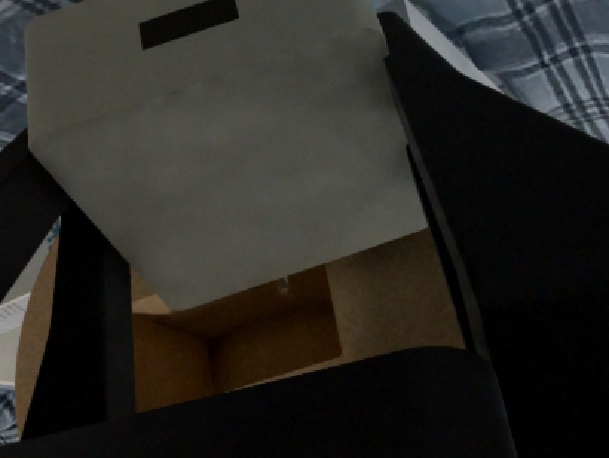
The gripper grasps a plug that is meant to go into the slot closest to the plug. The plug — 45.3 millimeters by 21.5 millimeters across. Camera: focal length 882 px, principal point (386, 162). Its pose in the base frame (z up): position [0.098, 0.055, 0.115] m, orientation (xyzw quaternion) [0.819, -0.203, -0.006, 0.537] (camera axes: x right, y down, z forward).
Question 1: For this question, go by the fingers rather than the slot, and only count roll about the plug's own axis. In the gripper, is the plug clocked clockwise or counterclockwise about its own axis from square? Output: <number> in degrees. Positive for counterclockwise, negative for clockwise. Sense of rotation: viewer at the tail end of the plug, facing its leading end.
6
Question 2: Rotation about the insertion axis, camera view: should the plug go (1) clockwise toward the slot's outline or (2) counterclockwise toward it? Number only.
1
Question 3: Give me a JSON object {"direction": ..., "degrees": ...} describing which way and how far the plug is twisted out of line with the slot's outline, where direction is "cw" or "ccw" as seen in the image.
{"direction": "ccw", "degrees": 6}
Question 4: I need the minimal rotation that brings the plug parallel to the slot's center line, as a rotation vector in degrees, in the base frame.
[11, 0, 12]
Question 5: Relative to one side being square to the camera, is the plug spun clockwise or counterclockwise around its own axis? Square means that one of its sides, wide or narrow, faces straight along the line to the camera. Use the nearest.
clockwise
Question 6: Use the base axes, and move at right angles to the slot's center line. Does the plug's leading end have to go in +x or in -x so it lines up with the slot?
-x
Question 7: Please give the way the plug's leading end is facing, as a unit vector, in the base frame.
[-0.20, -0.96, 0.19]
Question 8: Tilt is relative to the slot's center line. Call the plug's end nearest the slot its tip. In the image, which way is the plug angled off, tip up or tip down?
Tip down
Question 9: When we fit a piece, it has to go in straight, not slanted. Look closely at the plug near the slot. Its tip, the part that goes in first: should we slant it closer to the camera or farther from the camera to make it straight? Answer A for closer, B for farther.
A
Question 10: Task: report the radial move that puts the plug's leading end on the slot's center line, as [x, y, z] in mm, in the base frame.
[-22.4, 0.0, 5.9]
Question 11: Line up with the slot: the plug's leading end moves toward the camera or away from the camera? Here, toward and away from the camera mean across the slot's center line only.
away
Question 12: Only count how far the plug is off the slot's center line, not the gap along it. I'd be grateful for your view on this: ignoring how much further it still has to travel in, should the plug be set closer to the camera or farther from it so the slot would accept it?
farther
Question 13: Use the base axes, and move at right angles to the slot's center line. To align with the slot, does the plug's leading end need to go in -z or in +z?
+z
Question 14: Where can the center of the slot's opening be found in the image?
(220, 331)
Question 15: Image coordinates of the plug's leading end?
(314, 264)
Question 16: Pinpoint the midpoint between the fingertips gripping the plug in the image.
(240, 84)
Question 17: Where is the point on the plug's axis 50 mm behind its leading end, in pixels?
(228, 97)
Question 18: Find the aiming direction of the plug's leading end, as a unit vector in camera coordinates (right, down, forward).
[0.18, 0.56, 0.81]
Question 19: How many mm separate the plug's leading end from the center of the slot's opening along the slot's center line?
2.5 mm
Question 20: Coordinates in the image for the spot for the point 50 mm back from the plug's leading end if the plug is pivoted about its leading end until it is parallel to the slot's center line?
(164, 176)
